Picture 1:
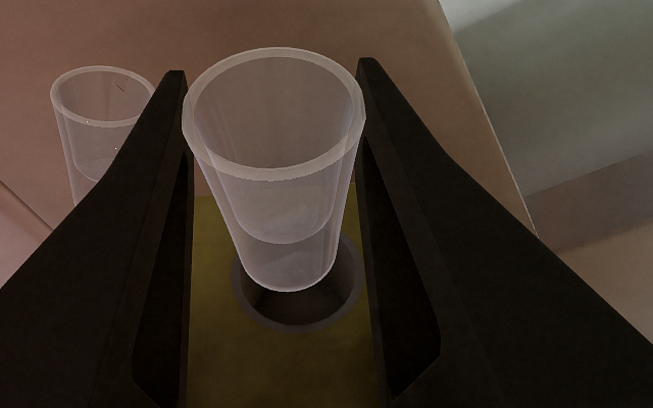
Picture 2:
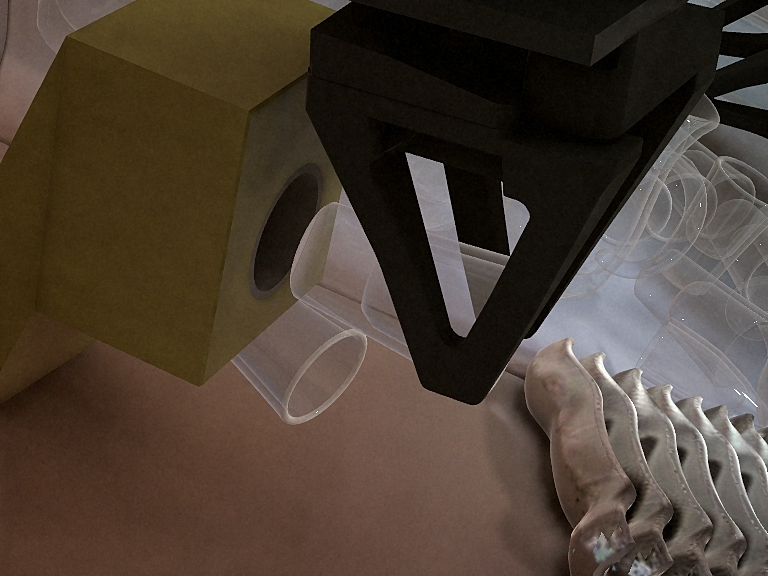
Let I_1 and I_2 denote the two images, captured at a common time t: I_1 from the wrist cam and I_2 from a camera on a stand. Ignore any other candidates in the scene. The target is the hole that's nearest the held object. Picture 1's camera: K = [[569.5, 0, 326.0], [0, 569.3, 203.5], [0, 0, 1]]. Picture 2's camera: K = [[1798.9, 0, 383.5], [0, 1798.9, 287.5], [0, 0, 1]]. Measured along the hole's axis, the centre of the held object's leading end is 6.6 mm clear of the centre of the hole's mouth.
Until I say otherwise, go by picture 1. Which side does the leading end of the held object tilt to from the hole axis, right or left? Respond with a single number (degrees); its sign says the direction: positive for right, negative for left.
+1
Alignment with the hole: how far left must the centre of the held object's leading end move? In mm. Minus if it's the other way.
-2
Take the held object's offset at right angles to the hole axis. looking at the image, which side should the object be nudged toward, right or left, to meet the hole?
right
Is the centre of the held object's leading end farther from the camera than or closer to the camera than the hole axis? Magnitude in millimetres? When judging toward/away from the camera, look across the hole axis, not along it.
Farther, 2 mm
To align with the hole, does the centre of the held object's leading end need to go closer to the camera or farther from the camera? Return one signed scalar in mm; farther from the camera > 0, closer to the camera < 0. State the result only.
-2
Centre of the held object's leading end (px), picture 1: [288, 250]
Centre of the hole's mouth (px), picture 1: [297, 271]
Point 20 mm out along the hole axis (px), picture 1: [295, 229]
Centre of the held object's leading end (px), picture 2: [313, 248]
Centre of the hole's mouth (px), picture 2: [286, 232]
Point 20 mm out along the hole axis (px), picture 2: [361, 264]
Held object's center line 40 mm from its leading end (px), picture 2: [466, 314]
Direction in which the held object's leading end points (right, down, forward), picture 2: [-0.89, -0.38, 0.25]
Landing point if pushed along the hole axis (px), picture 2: [288, 238]
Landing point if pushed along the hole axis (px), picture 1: [289, 263]
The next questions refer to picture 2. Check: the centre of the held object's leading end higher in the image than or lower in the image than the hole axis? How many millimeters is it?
Lower, 1 mm
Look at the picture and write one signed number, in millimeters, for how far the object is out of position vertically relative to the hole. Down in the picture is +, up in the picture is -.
+1 mm
